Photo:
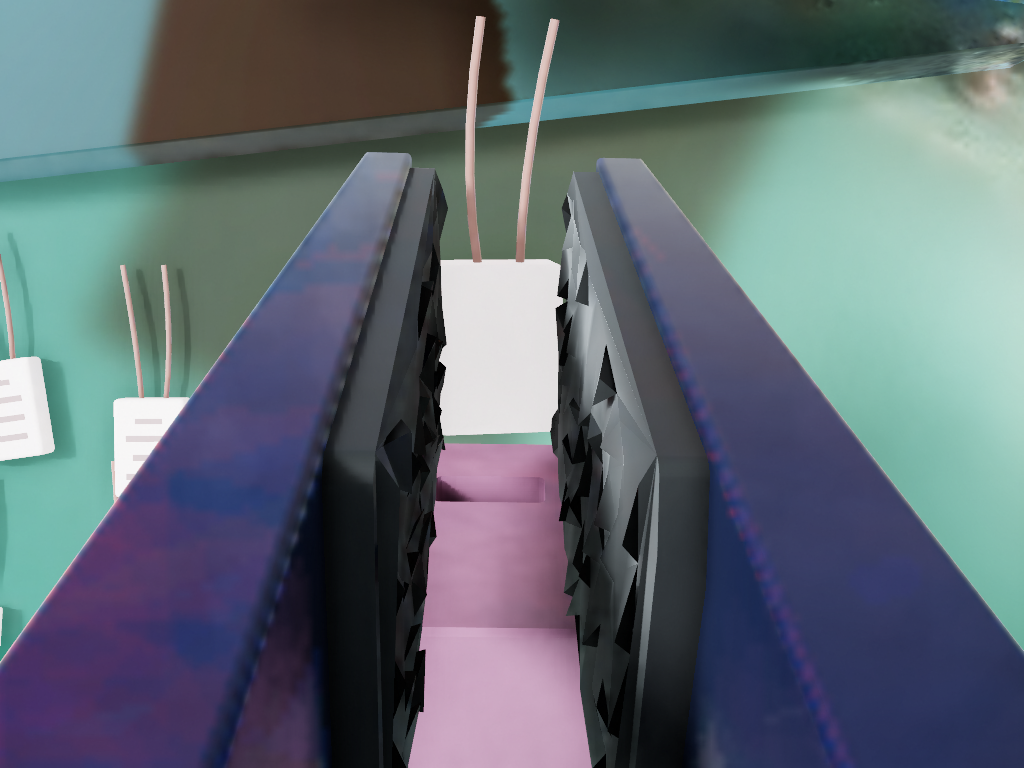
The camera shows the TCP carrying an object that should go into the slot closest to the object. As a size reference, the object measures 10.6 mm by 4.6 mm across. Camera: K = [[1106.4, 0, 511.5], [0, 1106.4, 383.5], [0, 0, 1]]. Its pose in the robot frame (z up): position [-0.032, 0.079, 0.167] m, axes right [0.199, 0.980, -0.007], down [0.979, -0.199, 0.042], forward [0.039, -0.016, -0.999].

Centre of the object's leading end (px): [495, 428]
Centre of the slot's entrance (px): [489, 489]
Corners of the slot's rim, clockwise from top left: [436, 475], [544, 477], [545, 502], [432, 501]
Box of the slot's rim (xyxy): [432, 475, 545, 502]
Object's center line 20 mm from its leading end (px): [499, 197]
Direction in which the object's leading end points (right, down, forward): [-0.02, 0.97, 0.22]
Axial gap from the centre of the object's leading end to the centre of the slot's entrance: 13.1 mm
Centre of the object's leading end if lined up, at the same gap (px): [489, 371]
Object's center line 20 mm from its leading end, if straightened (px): [496, 204]
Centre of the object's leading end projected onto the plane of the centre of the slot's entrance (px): [495, 556]
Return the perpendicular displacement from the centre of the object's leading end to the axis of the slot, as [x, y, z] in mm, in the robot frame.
[-4.7, 0.1, -11.9]
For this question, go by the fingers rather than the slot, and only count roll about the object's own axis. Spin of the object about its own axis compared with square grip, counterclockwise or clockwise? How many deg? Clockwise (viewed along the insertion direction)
10.4° counterclockwise
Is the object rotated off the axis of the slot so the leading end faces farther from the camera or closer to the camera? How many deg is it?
10.7° closer
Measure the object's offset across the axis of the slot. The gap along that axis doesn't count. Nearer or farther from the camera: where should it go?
farther
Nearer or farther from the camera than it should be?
nearer
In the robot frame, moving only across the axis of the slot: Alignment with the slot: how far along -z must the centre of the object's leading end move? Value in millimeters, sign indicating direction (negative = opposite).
11.9
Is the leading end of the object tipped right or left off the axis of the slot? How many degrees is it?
0.7° left
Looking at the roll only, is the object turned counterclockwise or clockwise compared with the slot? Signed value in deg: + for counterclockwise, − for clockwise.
11.9
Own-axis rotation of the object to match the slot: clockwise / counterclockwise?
Clockwise
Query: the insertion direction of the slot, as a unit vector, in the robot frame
[0.91, -0.20, -0.36]
